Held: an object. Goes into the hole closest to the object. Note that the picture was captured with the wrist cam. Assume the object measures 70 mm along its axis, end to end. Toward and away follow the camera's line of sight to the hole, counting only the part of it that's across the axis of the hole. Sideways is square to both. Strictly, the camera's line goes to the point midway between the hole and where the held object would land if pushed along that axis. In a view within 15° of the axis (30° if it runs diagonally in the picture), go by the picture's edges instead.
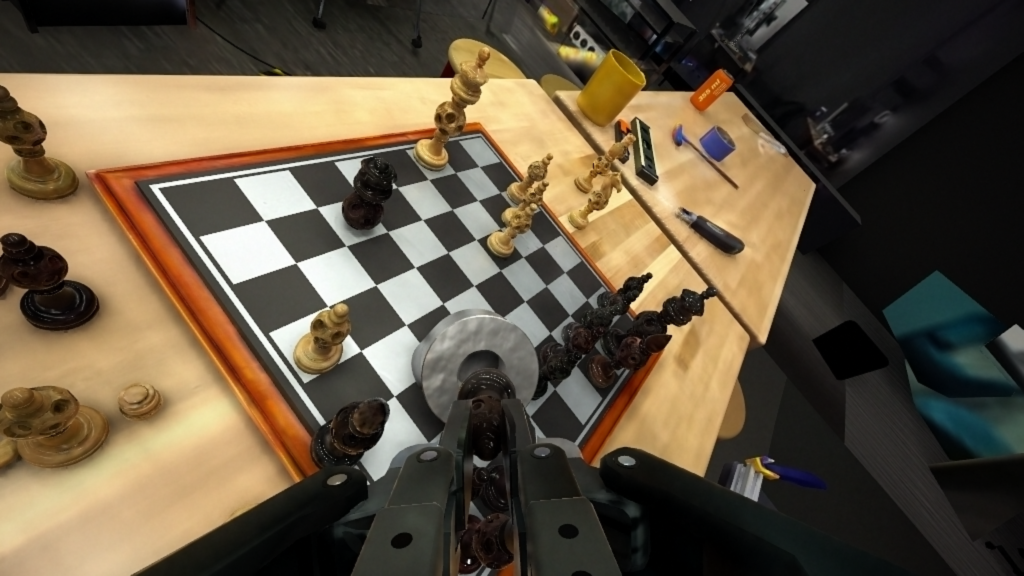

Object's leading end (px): (487, 396)
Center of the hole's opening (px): (482, 374)
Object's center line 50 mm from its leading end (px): (487, 431)
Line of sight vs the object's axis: 14°
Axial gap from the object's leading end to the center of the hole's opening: 0.048 m
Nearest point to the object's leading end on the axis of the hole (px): (497, 401)
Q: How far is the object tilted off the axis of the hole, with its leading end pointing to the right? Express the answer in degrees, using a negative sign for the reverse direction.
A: 6
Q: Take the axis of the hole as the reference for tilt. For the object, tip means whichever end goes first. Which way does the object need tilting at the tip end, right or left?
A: Left
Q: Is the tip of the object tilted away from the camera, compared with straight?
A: Yes
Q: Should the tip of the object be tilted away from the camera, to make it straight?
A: No
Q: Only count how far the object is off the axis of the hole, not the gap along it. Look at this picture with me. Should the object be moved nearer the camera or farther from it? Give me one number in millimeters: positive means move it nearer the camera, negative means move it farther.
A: -5 mm
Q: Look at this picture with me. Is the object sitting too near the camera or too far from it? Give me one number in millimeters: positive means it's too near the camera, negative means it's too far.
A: +5 mm
